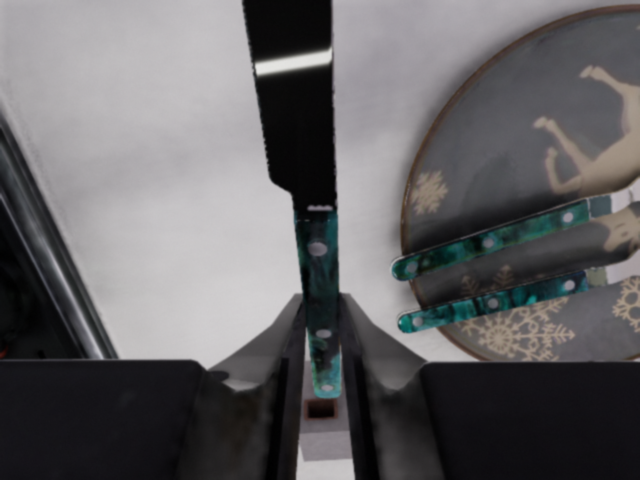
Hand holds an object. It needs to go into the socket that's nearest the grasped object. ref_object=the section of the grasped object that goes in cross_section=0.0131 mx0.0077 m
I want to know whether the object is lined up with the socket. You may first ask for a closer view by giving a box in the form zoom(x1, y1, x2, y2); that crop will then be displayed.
zoom(270, 320, 380, 430)
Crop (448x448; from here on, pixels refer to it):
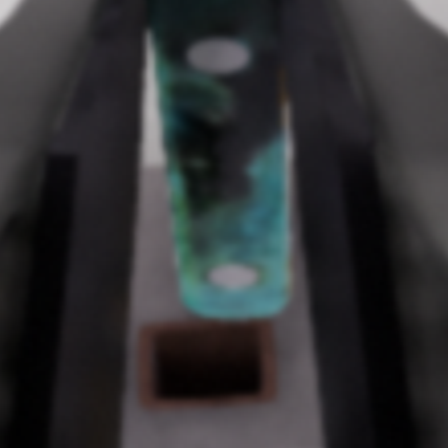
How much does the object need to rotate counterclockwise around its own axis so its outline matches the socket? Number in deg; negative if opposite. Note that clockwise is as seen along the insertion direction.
3
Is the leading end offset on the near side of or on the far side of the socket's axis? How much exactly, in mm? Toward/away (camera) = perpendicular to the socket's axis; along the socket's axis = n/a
1.9 mm to the near side
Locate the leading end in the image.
[236, 292]
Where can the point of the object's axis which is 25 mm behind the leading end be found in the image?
[230, 193]
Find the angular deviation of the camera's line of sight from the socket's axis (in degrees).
23
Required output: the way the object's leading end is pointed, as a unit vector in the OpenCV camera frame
[0.04, 0.71, 0.70]
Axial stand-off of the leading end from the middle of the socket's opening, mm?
24.0 mm
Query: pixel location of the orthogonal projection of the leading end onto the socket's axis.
[197, 280]
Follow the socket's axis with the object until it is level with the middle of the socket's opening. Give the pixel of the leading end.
[242, 373]
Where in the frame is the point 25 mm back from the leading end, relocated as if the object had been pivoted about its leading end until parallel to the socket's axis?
[229, 191]
